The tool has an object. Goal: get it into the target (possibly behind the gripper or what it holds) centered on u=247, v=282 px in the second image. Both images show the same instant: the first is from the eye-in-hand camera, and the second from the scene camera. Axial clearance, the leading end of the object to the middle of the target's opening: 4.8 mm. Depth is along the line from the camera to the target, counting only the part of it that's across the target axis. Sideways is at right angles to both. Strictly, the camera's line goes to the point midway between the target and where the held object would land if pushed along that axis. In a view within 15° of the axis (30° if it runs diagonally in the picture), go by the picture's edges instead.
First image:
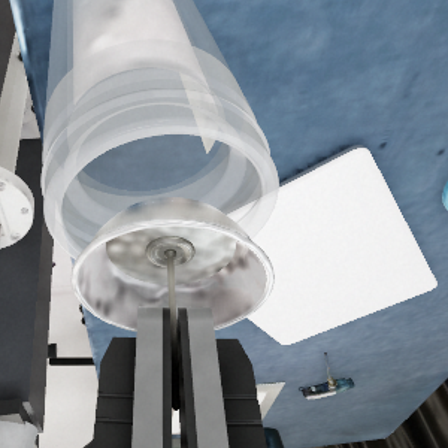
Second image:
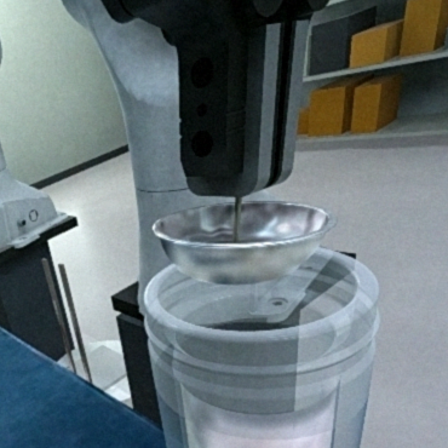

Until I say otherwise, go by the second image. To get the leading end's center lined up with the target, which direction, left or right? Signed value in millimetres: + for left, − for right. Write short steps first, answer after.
Leading end at [233, 267], target at [247, 282]
Gap along the axis ≈ 4.8 mm
Pushed straight in, it lands at [234, 281]
Its miss has a component of 12.9 px left
Scale that way ≈ 3.65 px/mm
Offset = 12.9 / 3.65 = 3.5 mm
Answer: -3.5
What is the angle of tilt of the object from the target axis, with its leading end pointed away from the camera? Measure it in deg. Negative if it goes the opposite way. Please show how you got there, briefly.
Leading end at [233, 267]
20 mm back along its center line: [238, 202]
If it were straight, that would be at [231, 204]
The difference has a component of 2.0 px away from the camera
At about 1.12 px/mm, that's 2.0 / 1.12 = 1.8 mm
Its tail end leans asin(1.8 / 20) = 5° that way, so its leading end points towards the camera
Answer: -5
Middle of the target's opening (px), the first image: [163, 213]
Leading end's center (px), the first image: [169, 236]
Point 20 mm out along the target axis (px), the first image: [175, 280]
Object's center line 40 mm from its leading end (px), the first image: [175, 404]
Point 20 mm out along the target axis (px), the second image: [246, 220]
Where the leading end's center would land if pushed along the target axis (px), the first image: [166, 221]
